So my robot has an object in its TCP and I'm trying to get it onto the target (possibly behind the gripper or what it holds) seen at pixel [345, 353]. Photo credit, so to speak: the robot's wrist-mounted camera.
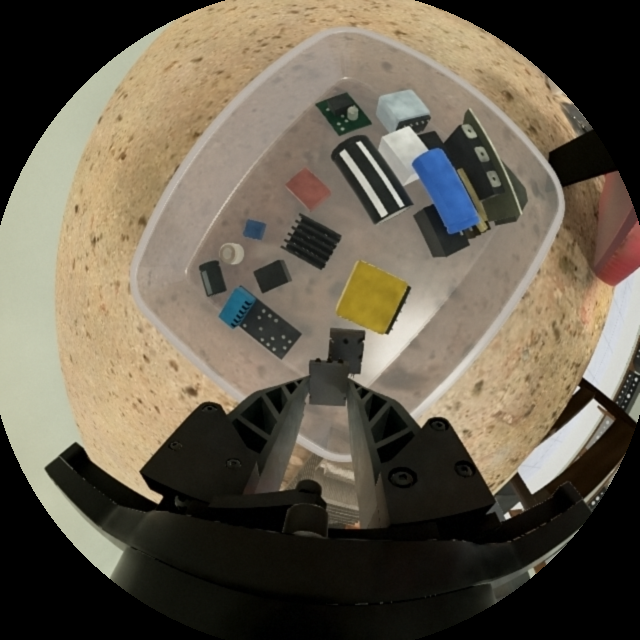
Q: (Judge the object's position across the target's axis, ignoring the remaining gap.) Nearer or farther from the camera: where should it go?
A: nearer
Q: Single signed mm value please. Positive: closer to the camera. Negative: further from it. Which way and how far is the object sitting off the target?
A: -11.4
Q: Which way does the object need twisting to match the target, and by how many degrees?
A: Clockwise, 2°
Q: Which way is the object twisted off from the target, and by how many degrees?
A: Counterclockwise, 2°
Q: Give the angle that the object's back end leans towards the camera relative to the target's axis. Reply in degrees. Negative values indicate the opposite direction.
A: -5
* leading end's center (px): (328, 381)
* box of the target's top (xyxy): [326, 329, 366, 374]
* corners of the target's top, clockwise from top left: (329, 329), (366, 332), (360, 374), (326, 372)
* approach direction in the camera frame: [0.10, -0.24, 0.97]
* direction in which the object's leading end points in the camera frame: [0.09, -0.32, 0.94]
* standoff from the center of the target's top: 13.1 mm
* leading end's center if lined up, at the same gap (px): (345, 362)
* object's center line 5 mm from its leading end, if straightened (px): (327, 386)
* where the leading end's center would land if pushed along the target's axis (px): (330, 370)
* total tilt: 5°
